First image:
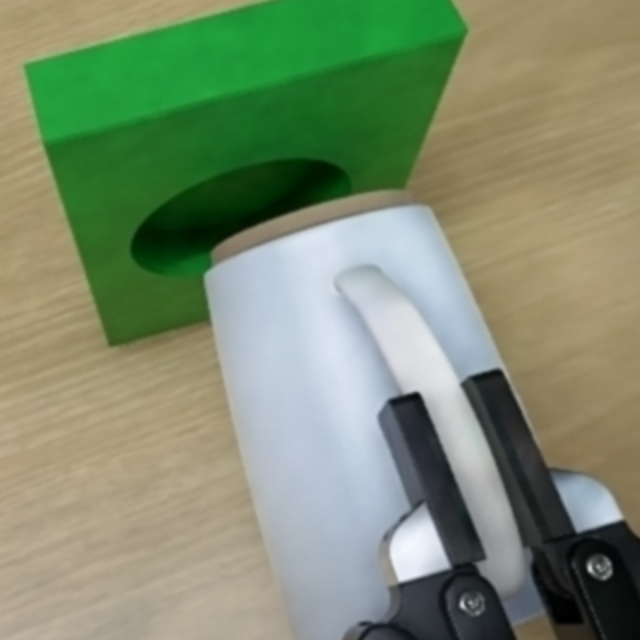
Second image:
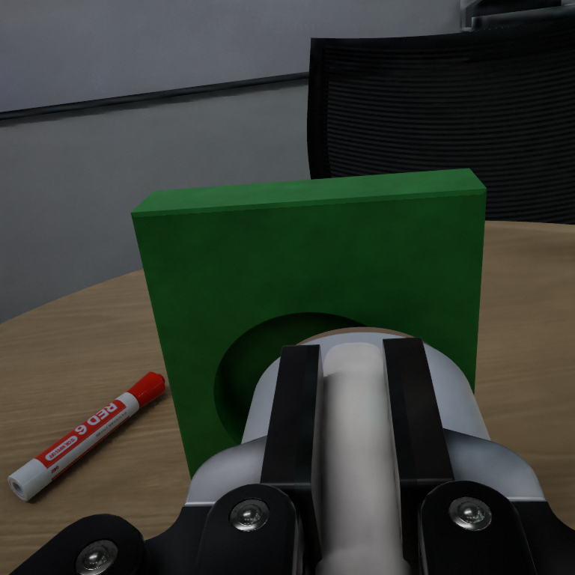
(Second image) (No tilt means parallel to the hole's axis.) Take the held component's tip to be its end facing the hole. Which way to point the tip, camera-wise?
Away from the camera.

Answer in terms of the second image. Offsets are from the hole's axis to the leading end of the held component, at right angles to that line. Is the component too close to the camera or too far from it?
Too close

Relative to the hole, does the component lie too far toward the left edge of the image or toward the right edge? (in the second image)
It lies too far toward the right edge.
